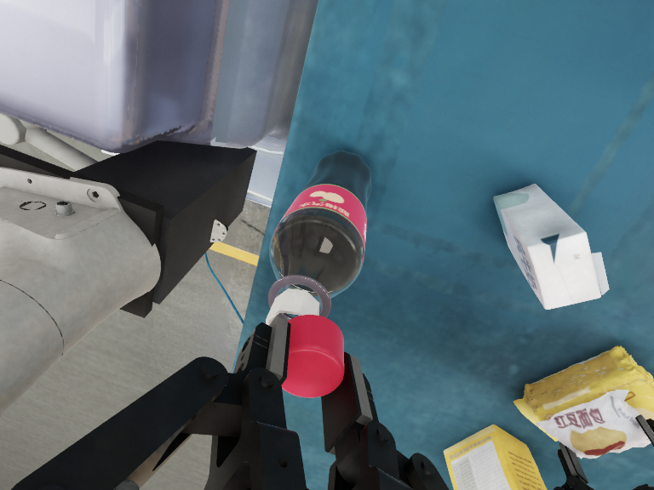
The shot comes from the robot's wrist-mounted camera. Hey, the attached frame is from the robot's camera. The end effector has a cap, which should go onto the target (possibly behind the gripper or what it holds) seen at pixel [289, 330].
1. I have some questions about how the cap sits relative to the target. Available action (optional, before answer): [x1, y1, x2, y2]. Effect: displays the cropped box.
[230, 270, 370, 410]
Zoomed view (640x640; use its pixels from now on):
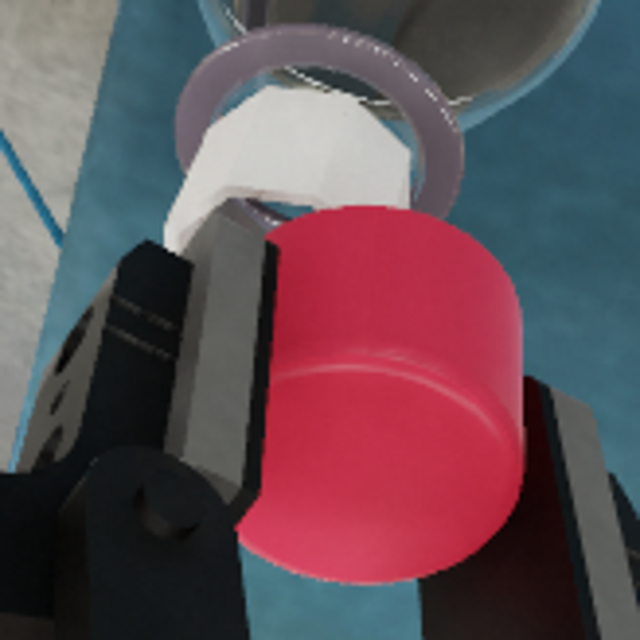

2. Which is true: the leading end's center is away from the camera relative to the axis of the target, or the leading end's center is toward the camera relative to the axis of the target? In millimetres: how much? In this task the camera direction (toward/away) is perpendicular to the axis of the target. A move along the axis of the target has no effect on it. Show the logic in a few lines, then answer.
Leading end at x=371, y=323, target at x=272, y=276
Gap along the axis ≈ 5.9 mm
Pushed straight on, it lands at x=382, y=283
Its miss has a component of 25.4 px toward the camera
Scale that way ≈ 7.14 px/mm
Offset = 25.4 / 7.14 = 3.6 mm
Answer: Toward, 3.6 mm

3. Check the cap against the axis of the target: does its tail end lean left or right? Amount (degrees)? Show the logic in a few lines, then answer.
Leading end at x=371, y=323
20 mm back along its center line: x=356, y=477
If it were straight, that would be at x=330, y=476
The difference has a component of 25.3 px right
At about 11.08 px/mm, that's 25.3 / 11.08 = 2.3 mm
Its tail end leans asin(2.3 / 20) = 7° that way, so its leading end points left
Answer: Right, 7 degrees

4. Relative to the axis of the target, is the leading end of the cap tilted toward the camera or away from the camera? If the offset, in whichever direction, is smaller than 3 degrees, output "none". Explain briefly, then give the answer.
Leading end at x=371, y=323
20 mm back along its center line: x=356, y=477
If it were straight, that would be at x=330, y=476
The difference has a component of 6.3 px toward the camera
At about 7.66 px/mm, that's 6.3 / 7.66 = 0.8 mm
Its tail end leans asin(0.8 / 20) = 2° that way, so its leading end points away from the camera
Answer: none

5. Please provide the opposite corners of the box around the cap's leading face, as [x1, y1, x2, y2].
[223, 204, 521, 432]

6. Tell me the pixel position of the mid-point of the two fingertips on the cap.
x=349, y=416

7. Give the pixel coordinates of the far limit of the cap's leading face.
x=337, y=427

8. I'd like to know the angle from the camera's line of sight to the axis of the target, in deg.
44 degrees

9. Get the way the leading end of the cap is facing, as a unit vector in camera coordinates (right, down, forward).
[0.03, -0.47, 0.88]
